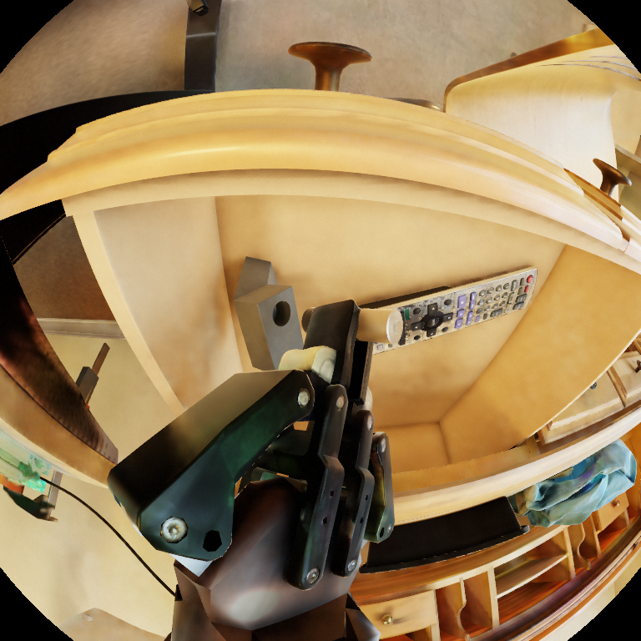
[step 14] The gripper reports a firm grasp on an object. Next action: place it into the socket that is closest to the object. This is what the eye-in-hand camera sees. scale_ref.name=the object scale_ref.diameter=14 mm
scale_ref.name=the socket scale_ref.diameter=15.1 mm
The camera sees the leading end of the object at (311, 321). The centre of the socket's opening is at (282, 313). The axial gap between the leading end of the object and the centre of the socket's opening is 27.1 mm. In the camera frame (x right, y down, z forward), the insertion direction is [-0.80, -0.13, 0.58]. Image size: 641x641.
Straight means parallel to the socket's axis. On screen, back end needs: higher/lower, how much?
Lower, 3.9°
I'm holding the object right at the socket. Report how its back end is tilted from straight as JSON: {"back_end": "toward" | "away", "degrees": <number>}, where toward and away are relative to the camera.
{"back_end": "toward", "degrees": 7.7}
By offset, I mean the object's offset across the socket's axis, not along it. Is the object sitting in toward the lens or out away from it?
in
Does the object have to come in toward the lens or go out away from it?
out
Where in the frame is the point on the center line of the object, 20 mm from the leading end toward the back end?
(341, 323)
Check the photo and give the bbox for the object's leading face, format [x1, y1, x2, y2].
[301, 307, 320, 335]
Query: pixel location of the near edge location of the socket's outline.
(272, 312)
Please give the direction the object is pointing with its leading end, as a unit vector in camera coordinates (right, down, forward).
[-0.73, -0.05, 0.68]
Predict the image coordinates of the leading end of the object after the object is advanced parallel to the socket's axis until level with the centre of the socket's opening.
(274, 315)
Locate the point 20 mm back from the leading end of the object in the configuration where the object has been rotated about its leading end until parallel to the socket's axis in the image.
(344, 326)
